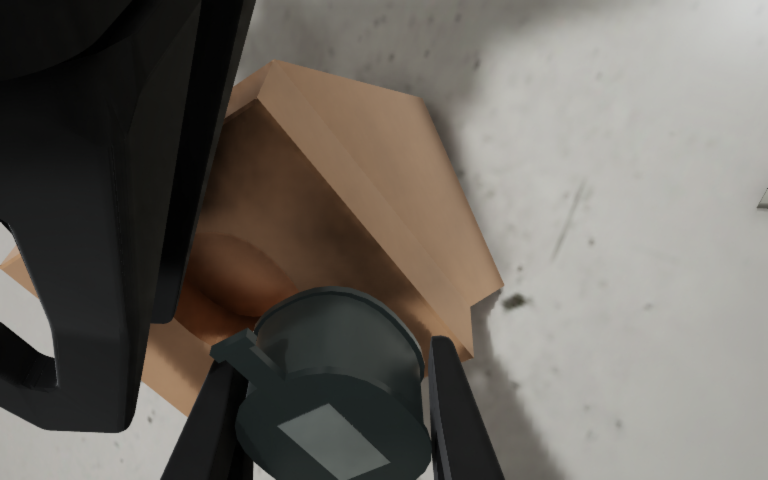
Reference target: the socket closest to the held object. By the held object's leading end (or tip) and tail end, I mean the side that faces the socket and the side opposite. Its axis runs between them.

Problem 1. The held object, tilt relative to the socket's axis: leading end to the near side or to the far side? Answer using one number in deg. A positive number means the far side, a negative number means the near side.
1
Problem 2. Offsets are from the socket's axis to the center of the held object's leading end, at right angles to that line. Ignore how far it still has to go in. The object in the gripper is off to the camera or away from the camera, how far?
To the camera, 9.4 mm.
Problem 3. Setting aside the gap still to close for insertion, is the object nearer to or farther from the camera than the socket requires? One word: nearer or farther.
nearer
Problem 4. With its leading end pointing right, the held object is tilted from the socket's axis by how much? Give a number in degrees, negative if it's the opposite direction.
-3
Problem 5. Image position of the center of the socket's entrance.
[228, 297]
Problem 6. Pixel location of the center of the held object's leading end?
[340, 353]
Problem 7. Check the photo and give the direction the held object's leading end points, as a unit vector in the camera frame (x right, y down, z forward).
[-0.02, -0.60, 0.80]
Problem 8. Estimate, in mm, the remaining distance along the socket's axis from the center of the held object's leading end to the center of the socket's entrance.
17.8 mm
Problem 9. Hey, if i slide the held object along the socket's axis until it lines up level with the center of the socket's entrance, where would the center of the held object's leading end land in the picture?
[348, 290]
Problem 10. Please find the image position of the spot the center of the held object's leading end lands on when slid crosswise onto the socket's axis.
[207, 359]
